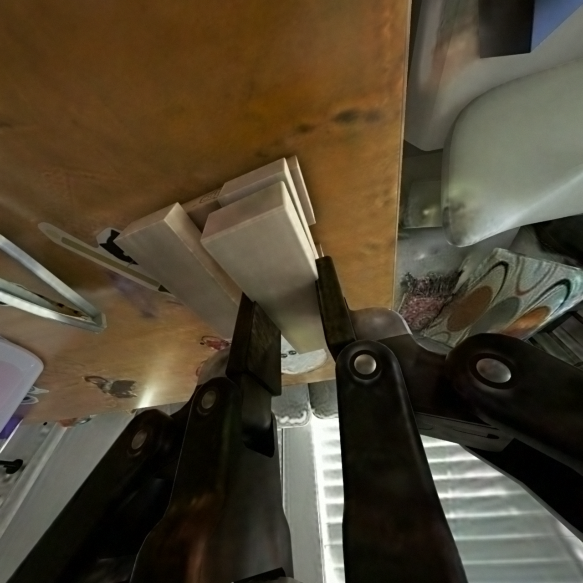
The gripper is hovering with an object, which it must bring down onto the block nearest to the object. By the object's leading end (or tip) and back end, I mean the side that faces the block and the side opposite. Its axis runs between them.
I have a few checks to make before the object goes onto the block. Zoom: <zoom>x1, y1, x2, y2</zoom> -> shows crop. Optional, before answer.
<zoom>110, 50, 450, 390</zoom>
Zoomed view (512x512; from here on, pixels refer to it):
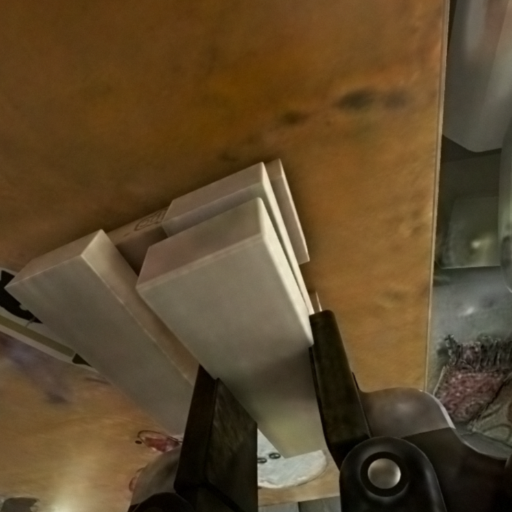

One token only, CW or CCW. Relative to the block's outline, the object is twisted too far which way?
CCW

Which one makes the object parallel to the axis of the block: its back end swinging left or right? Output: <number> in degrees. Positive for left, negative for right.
+3

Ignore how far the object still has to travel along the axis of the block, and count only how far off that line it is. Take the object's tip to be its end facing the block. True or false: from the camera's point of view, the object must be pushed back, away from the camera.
True

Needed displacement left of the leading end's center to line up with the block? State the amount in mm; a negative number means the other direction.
+0.6

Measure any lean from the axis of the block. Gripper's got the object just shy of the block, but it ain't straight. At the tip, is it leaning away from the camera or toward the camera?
Toward

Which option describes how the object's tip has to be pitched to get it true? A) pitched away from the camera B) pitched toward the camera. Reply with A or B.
A

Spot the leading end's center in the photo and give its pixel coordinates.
(273, 346)

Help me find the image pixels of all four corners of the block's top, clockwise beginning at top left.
(157, 223), (264, 178), (340, 396), (274, 412)

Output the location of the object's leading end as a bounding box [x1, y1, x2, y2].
[147, 194, 346, 421]

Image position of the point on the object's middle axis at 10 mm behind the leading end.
(277, 374)

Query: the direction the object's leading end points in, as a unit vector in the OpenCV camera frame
[-0.08, -0.75, 0.66]

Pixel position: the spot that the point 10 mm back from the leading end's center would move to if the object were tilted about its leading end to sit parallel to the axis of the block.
(275, 373)

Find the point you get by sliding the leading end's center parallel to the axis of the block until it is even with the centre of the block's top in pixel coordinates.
(272, 329)

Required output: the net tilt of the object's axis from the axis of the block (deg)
4
